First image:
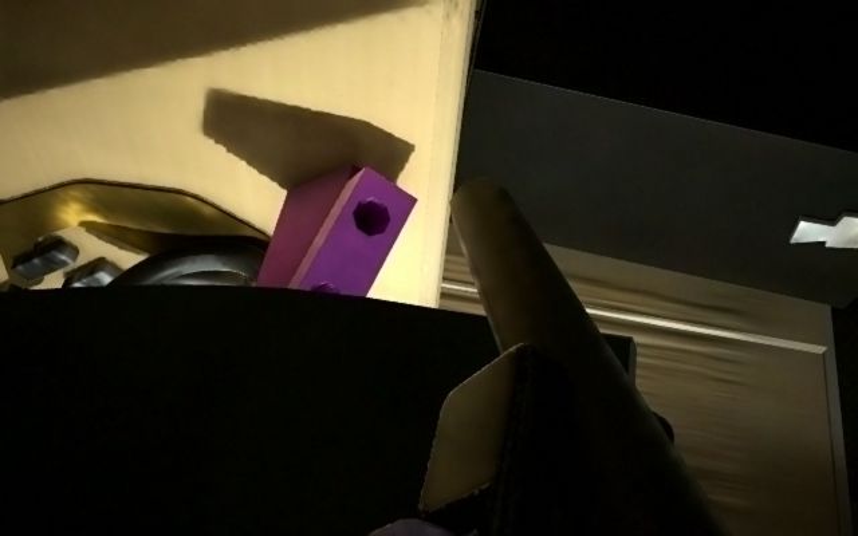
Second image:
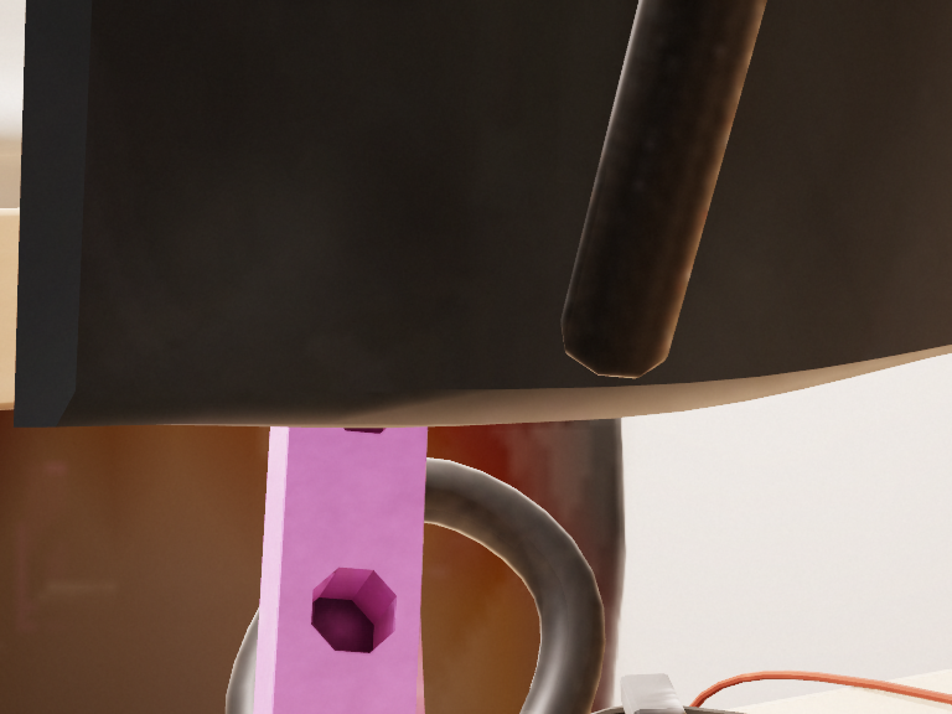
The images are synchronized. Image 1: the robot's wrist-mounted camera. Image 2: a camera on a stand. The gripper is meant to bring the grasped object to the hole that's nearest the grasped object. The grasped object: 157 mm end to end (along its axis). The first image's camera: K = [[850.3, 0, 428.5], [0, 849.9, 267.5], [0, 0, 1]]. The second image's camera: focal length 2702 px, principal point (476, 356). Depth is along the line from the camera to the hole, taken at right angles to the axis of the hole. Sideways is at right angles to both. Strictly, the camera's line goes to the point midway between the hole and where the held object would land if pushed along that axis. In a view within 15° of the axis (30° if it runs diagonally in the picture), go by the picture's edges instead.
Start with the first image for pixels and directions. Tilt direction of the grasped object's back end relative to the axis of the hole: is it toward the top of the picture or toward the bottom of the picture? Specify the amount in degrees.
down, 19 degrees
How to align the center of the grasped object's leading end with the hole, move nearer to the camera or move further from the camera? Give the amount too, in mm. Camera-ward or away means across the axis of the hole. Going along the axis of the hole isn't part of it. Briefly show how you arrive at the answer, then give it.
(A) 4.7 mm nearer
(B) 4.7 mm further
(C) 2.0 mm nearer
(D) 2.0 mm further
The first image: leading end at (479, 205), hole at (324, 302)
The second image: leading end at (611, 349), hole at (354, 610)
Let g be the gap along the axis, d the offset away from the first image's camera, and s the offset downward in the first image
s ≈ -6.6 mm
In the first image it looks 42.1 mm out along the axis: 0.28 g + 0.96 d + 0.03 s = 42.1
In the second image it looks 47.8 mm out along the axis: 0.26 g - 0.96 d + 0.03 s = 47.8
Solving: g = 167.2 mm, d = -4.7 mm
Answer: B
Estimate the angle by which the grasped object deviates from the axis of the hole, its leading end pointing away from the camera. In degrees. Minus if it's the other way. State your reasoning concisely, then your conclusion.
Leading end at (479, 205)
50 mm back along its center line: (517, 281)
If it were straight, that would be at (595, 145)
The difference has a component of 104.1 px nearer to the camera
At about 4.71 px/mm, that's 104.1 / 4.71 = 22.1 mm
Its back end leans asin(22.1 / 50) = 26° that way, so its leading end points further from the camera
Answer: 26
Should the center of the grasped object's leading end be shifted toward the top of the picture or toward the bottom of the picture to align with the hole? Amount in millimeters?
down, 6.6 mm
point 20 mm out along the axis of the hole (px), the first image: (337, 296)
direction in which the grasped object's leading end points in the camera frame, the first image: [-0.08, -0.34, 0.94]
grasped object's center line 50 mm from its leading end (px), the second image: (694, 30)
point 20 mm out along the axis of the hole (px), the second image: (371, 587)
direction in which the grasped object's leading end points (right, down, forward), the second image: [-0.17, 0.77, 0.61]
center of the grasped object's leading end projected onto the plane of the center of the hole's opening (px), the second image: (395, 613)
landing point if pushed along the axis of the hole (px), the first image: (308, 292)
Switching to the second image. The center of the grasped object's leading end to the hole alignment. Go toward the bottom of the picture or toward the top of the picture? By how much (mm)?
up, 0.4 mm
